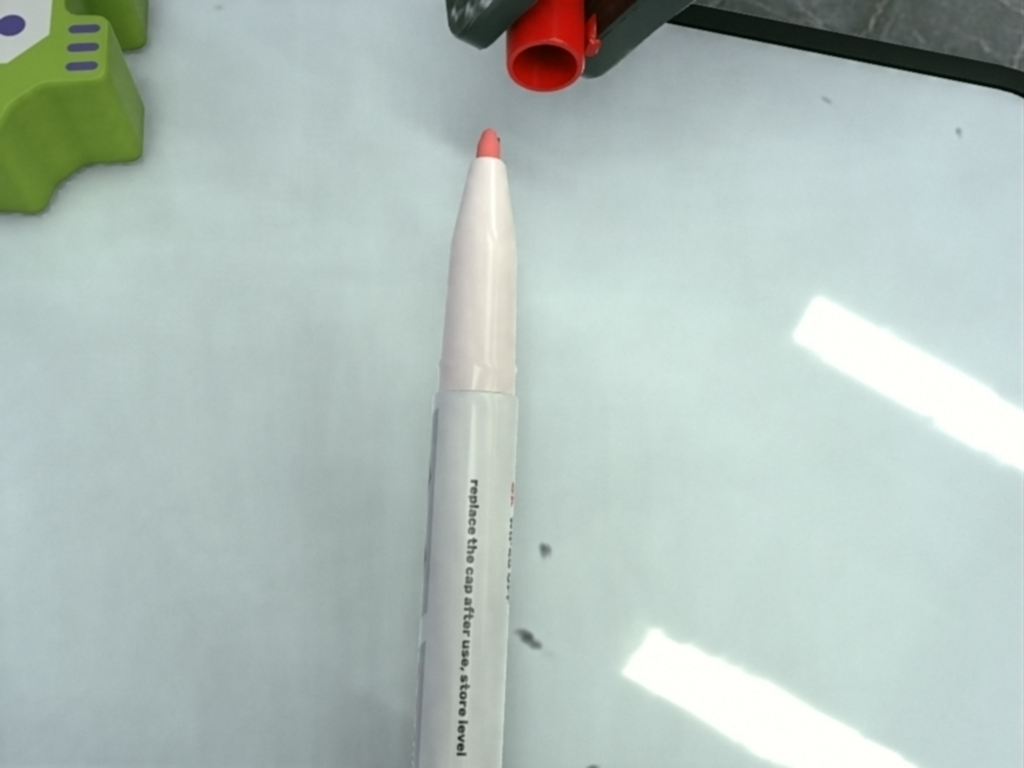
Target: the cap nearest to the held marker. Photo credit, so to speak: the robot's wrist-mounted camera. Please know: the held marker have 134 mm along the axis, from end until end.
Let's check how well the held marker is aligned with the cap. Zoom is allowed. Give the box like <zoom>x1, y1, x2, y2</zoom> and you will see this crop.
<zoom>270, 0, 700, 430</zoom>
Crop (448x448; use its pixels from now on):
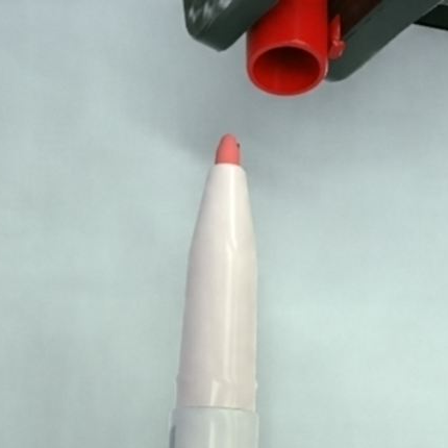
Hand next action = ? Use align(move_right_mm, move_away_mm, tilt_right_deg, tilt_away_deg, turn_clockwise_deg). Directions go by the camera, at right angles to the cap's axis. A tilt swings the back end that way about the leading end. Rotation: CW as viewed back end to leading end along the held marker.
align(6.9, 6.6, 2, -16, 0)
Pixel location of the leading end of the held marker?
(229, 135)
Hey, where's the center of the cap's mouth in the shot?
(286, 70)
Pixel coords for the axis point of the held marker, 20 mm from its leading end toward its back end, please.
(220, 302)
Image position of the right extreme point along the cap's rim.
(320, 70)
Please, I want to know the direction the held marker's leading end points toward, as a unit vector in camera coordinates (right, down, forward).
[0.05, -0.99, 0.12]
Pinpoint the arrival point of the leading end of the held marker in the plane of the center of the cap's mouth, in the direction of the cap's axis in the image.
(231, 32)
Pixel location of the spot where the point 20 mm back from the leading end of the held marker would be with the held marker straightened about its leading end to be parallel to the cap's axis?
(225, 284)
